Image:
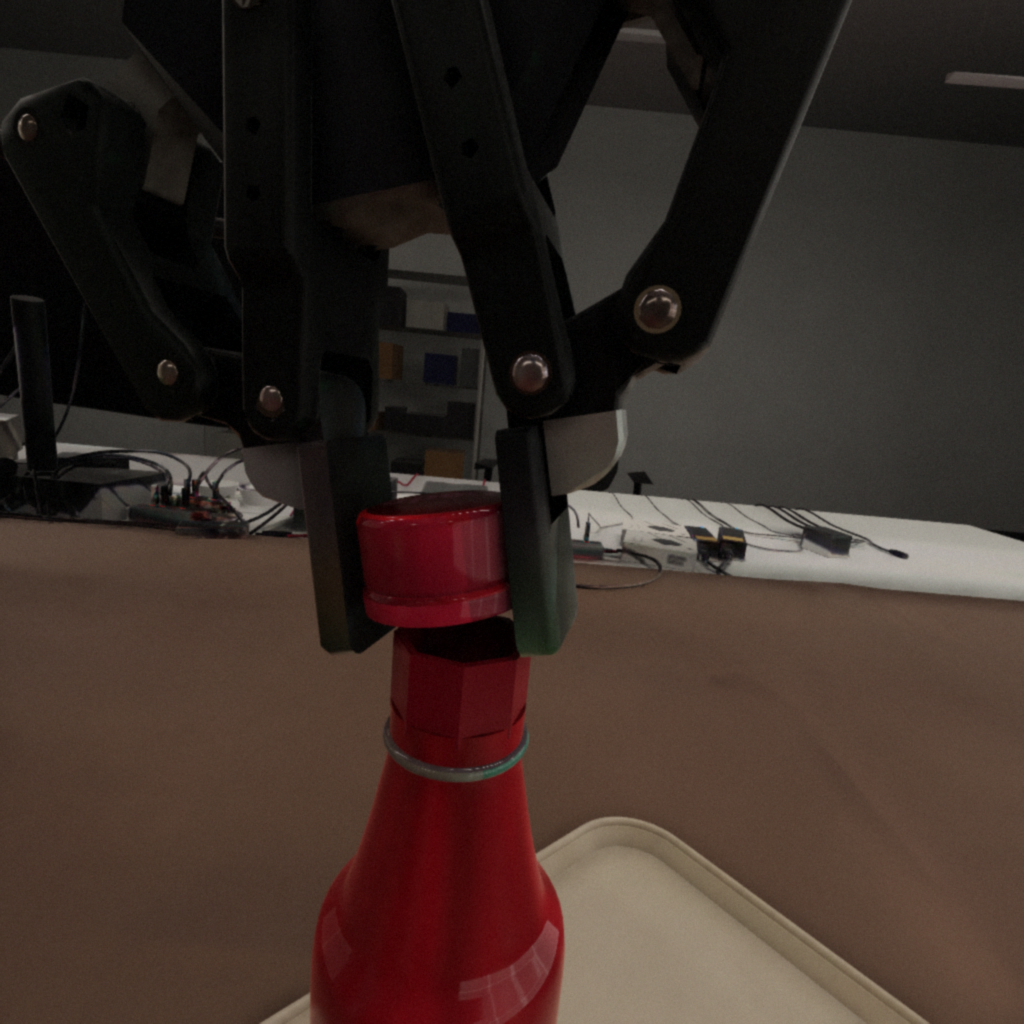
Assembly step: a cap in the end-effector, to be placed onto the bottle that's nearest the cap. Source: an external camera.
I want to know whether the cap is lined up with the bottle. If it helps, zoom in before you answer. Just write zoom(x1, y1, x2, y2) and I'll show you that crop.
zoom(300, 470, 570, 740)
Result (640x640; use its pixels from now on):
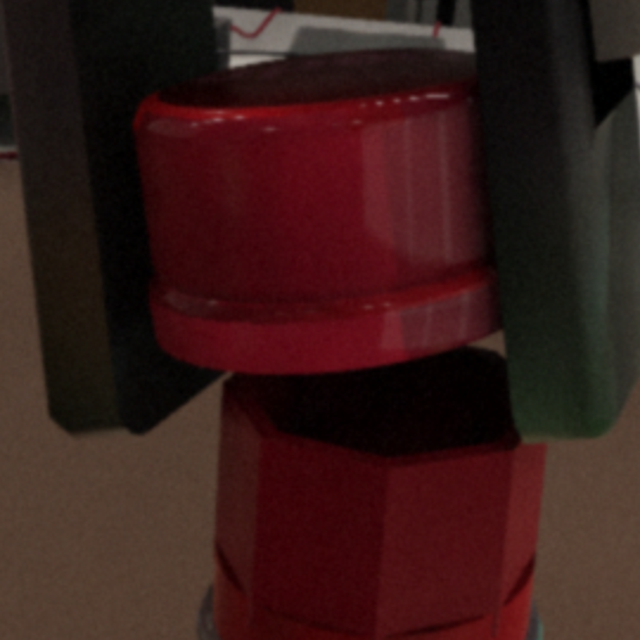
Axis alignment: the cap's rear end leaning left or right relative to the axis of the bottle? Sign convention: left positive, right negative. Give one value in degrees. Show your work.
Leading end at [353, 301]
10 mm back along its center line: [338, 172]
If it were straight, that would be at [362, 174]
The difference has a component of 23.9 px left
At about 13.61 px/mm, that's 23.9 / 13.61 = 1.8 mm
Its rear end leans asin(1.8 / 10) = 10° that way, so its leading end points right
=> 10
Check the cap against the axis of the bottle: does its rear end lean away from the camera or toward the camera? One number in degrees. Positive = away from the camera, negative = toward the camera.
3
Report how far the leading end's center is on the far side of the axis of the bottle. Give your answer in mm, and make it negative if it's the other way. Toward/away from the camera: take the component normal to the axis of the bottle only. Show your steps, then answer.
Leading end at [353, 301], bottle at [388, 390]
Gap along the axis ≈ 5.3 mm
Pushed straight on, it lands at [348, 368]
Its miss has a component of 19.8 px away from the camera
Scale that way ≈ 5.52 px/mm
Offset = 19.8 / 5.52 = 3.6 mm
=> 3.6
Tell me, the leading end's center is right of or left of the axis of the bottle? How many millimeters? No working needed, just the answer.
3.1 mm left
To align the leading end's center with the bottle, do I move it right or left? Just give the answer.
right
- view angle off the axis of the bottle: 66°
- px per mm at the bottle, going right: 13.6
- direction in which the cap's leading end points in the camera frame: [0.09, 0.98, 0.17]
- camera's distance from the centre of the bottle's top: 10.4 cm
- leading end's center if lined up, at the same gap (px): [394, 322]
